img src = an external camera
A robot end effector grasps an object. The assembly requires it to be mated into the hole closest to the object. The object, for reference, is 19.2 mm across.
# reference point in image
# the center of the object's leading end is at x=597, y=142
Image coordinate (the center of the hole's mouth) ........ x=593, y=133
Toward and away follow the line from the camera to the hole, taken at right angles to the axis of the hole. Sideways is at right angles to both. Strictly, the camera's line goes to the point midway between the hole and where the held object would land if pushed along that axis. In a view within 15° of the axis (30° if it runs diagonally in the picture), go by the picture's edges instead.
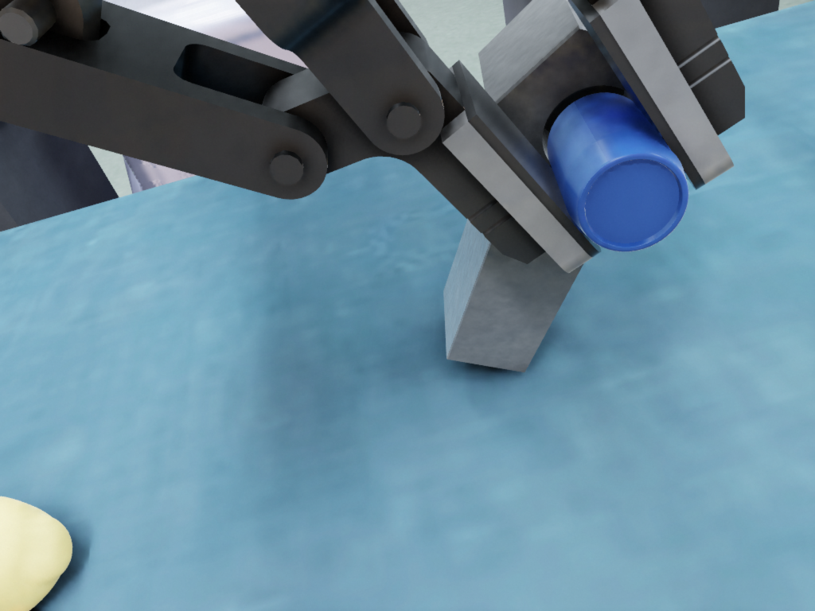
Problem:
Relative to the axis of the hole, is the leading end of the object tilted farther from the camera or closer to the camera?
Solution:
farther

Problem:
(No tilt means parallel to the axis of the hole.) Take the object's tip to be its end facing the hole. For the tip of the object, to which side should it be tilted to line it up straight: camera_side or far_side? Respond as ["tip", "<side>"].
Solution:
["tip", "camera_side"]
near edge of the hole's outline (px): x=576, y=91
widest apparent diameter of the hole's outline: 107 px
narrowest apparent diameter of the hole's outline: 87 px
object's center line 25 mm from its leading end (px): x=627, y=194
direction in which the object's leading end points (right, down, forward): [0.04, -0.54, 0.84]
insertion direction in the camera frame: [0.01, -0.67, 0.74]
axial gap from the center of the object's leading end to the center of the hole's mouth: 4 mm
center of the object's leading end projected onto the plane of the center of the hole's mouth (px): x=593, y=132
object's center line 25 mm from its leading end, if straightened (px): x=627, y=216
